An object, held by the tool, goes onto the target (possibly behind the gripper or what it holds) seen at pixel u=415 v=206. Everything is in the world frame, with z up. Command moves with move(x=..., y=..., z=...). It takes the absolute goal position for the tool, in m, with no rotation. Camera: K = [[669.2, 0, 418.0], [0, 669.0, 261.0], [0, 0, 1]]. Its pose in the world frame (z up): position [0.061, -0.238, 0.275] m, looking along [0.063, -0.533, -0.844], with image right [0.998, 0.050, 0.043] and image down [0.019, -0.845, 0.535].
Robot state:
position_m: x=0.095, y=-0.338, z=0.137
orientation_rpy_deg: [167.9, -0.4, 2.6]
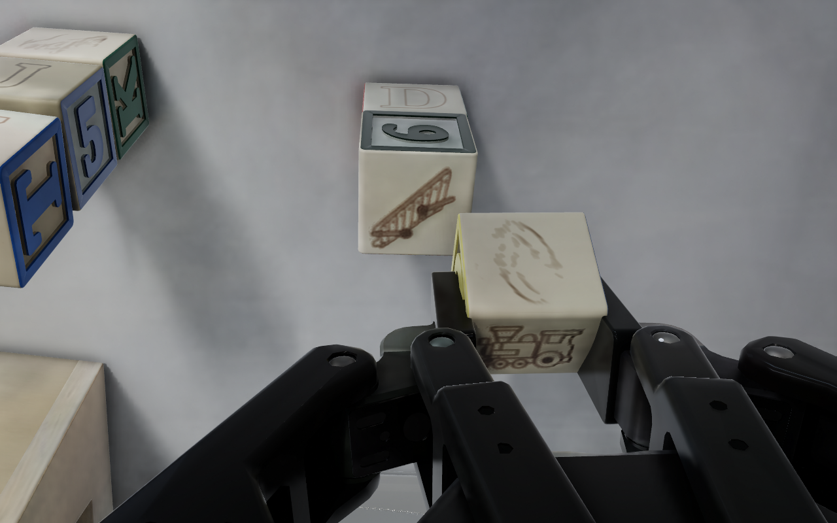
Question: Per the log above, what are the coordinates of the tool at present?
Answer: x=0.095, y=-0.338, z=0.137

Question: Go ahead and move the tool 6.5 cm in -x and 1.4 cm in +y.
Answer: move(x=0.030, y=-0.324, z=0.137)
